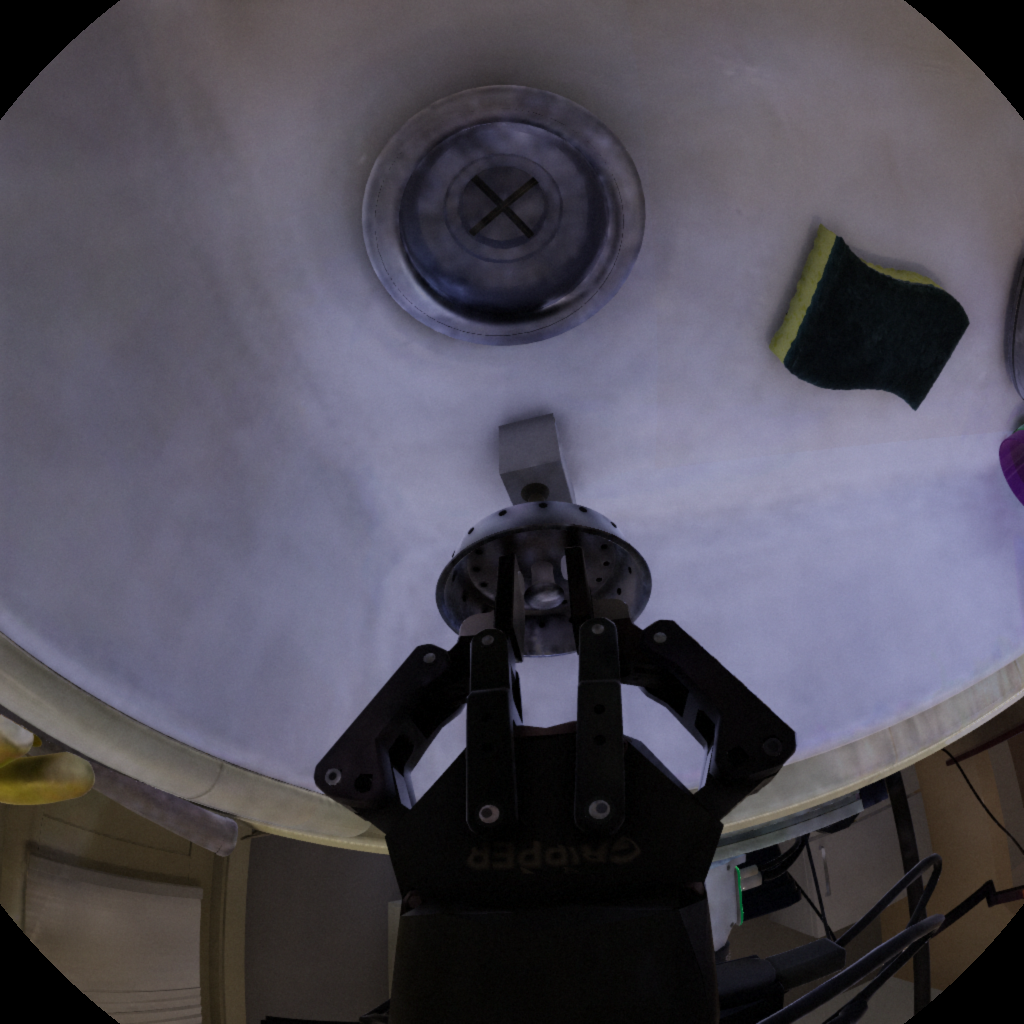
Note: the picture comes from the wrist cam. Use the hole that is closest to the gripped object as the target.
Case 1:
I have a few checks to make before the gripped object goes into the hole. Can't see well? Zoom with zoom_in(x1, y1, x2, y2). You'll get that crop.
zoom_in(470, 460, 570, 560)
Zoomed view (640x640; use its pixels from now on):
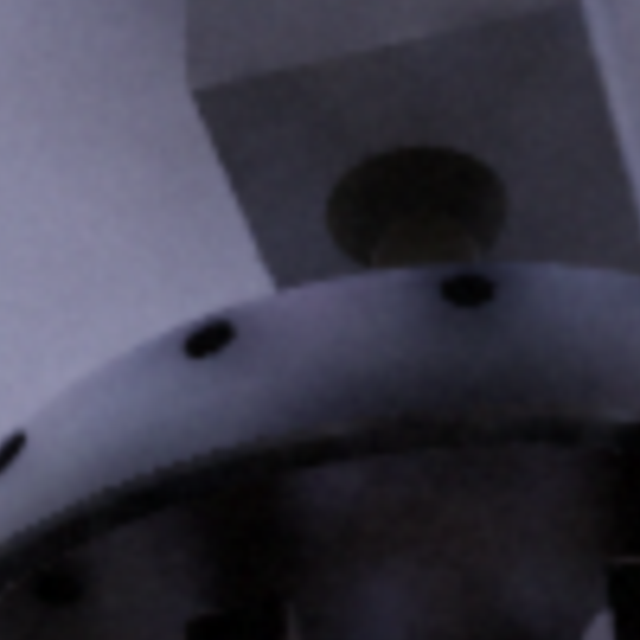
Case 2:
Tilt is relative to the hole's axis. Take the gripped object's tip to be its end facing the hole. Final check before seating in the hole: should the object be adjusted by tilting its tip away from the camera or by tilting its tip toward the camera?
It should be adjusted by tilting its tip 6° toward the camera.
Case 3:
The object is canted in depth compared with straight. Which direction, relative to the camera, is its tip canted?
Away from the camera
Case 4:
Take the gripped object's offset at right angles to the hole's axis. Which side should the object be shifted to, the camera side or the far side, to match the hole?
The camera side, 2 mm.
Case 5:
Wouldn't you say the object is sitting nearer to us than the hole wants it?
No
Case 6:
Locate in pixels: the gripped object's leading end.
(423, 245)
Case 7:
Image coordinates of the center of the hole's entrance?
(417, 212)
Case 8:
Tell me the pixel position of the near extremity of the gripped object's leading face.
(419, 205)
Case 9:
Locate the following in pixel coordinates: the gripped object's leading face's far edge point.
(427, 285)
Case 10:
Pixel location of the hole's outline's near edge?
(411, 146)
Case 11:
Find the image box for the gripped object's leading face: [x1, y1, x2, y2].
[371, 205, 475, 285]
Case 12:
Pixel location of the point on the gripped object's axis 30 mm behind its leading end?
(448, 536)
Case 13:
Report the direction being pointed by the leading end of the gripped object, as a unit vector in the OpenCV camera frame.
[-0.01, -0.66, 0.75]
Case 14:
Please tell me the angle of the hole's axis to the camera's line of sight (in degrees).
45°
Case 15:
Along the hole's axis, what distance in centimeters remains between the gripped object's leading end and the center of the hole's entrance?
0.1 cm
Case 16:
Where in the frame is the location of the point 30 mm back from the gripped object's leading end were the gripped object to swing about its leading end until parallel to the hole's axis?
(452, 567)
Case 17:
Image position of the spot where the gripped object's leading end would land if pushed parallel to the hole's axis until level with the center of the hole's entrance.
(422, 231)
